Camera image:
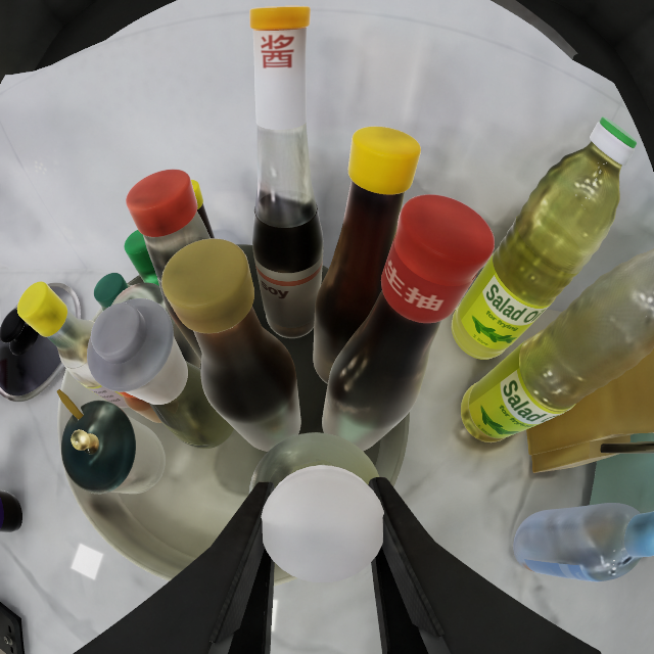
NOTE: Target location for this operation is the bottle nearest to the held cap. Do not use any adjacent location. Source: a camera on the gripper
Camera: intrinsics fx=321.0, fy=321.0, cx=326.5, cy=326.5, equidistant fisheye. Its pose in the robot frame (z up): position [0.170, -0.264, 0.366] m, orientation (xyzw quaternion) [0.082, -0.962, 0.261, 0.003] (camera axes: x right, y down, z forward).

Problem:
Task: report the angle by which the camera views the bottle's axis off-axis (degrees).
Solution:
1
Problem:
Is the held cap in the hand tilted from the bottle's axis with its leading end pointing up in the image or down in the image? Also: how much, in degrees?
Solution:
11 deg up
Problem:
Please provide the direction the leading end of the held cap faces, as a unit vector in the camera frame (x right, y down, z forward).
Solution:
[-0.03, 0.32, 0.95]
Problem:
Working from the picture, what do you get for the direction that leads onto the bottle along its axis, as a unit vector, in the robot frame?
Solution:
[0.00, 0.00, -1.00]
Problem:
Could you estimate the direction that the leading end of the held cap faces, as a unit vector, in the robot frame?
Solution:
[0.02, -0.20, -0.98]
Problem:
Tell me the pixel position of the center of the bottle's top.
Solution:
[318, 497]
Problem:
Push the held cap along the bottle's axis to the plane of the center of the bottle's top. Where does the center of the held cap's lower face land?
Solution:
[320, 515]
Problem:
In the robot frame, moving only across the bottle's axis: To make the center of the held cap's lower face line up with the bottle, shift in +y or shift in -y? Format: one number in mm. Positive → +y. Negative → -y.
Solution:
-5.9
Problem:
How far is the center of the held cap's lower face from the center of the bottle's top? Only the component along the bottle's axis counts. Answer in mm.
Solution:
Unclear from nearly end-on: probably 15 to 27 mm. A side view would settle it.
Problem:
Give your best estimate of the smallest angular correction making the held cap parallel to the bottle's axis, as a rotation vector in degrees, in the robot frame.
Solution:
[11, 1, 0]
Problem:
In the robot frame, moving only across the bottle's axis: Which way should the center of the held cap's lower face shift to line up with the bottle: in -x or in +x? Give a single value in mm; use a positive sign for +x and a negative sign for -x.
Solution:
1.7
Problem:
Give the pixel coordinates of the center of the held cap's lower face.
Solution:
[322, 518]
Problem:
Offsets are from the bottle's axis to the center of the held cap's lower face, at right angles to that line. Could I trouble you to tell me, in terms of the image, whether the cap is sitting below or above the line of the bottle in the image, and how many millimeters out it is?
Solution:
Below, 6.1 mm
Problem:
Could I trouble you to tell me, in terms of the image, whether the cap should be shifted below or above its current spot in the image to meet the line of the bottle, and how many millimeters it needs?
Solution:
Above, 6.1 mm
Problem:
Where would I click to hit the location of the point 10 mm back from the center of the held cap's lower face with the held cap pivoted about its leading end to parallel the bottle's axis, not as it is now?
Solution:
[324, 521]
